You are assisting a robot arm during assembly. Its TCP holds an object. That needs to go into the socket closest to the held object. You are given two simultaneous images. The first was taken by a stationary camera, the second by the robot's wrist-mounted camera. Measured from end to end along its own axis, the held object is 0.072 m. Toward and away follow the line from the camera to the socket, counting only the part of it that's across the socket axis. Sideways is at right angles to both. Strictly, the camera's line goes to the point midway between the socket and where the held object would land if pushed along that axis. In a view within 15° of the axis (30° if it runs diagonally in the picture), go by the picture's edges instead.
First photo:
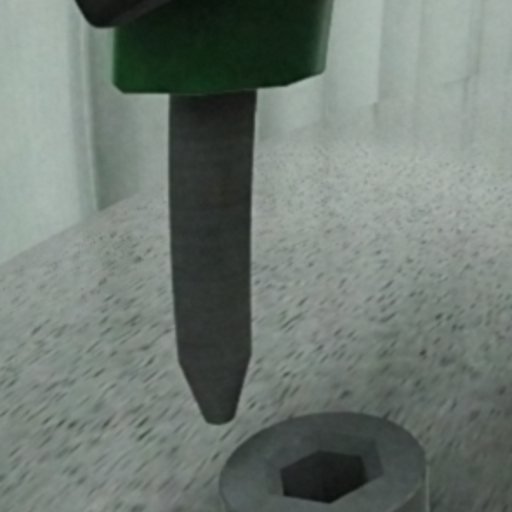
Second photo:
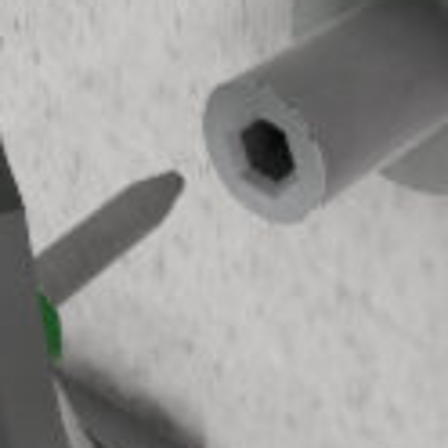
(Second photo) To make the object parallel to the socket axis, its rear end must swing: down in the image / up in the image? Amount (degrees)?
Up, 5°
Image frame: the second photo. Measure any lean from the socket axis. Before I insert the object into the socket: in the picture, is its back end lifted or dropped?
Dropped
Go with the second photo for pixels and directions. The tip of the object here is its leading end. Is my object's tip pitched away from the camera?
Yes.
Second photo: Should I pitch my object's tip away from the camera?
No.
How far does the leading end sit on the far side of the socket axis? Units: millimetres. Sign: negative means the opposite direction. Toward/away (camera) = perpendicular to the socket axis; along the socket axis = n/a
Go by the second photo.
9.1
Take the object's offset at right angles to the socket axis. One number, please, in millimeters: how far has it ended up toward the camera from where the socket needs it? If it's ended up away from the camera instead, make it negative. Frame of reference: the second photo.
-9.1 mm
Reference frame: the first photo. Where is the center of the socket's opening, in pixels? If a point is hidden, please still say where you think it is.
[322, 464]
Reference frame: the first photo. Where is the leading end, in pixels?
[219, 418]
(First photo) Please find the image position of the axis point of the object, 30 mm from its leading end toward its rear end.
[212, 99]
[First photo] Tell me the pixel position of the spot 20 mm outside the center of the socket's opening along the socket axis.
[307, 279]
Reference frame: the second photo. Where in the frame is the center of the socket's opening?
[259, 153]
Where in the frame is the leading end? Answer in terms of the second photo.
[177, 178]
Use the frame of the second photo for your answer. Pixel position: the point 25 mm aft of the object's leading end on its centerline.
[54, 275]
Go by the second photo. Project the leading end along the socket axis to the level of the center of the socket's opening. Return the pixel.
[214, 156]
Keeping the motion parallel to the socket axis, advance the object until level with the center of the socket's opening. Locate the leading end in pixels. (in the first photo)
[231, 482]
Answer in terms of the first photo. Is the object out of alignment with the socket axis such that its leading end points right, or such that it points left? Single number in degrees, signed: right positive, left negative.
-4
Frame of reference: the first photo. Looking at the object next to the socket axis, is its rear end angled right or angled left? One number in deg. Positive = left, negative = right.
-4
